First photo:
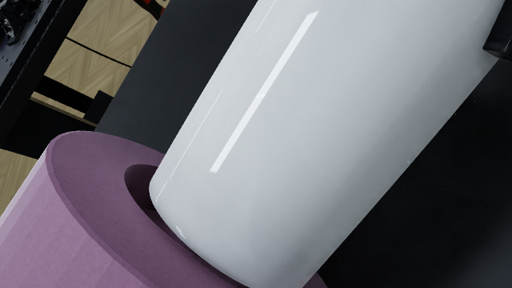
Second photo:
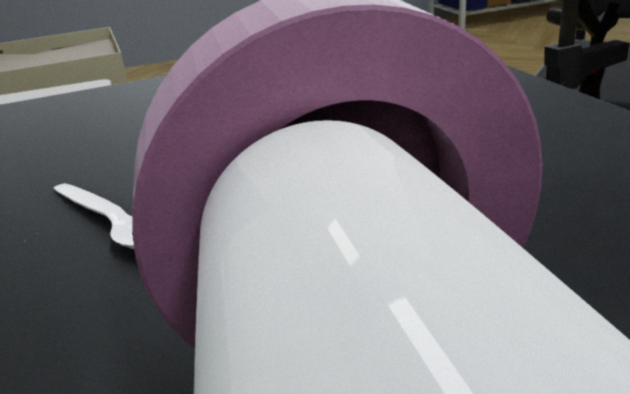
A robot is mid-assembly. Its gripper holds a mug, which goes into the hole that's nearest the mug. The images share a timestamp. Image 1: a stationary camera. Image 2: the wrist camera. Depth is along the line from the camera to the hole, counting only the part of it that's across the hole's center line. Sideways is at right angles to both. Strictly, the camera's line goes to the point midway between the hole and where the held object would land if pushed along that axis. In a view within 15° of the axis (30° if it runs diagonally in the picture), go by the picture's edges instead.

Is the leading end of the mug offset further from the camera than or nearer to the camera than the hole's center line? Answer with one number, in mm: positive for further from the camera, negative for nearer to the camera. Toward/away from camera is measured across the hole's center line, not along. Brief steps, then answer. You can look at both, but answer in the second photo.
The second photo: leading end at x=316, y=227, hole at x=352, y=223
The first photo: leading end at x=225, y=231, hole at x=211, y=217
Let g be the gap along the axis, d the offset away from the second photo's camera, and s the offset to the right in the second photo
s ≈ -10.0 mm
In the second photo it looks -4.4 mm out along the axis: 0.56 g + 0.83 d + 0.04 s = -4.4
In the first photo it looks -1.1 mm out along the axis: 0.96 g + 0.28 d + 0.1 s = -1.1
Solving: g = 1.6 mm, d = -5.9 mm
=> -5.9

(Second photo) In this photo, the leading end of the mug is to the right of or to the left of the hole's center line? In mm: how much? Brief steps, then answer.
Leading end at x=316, y=227, hole at x=352, y=223
Gap along the axis ≈ 1.6 mm
Pushed straight in, it lands at x=315, y=225
Its miss has a component of 33.1 px to the left
Scale that way ≈ 3.3 px/mm
Offset = 33.1 / 3.3 = 10.0 mm
=> Left, 10.0 mm

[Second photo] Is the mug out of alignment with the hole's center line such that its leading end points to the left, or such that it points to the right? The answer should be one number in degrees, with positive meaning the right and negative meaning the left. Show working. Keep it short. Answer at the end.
Leading end at x=316, y=227
50 mm back along its center line: x=366, y=337
If it were straight, that would be at x=369, y=334
The difference has a component of 3.6 px to the left
At about 4.41 px/mm, that's 3.6 / 4.41 = 0.8 mm
Its tail end leans asin(0.8 / 50) = 1° that way, so its leading end points to the right
=> 1
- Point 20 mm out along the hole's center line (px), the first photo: x=238, y=178
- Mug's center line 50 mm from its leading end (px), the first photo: x=301, y=125
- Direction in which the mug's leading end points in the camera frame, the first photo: [-0.58, 0.81, 0.04]
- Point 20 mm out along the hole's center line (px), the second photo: x=372, y=258
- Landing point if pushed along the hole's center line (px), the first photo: x=223, y=234
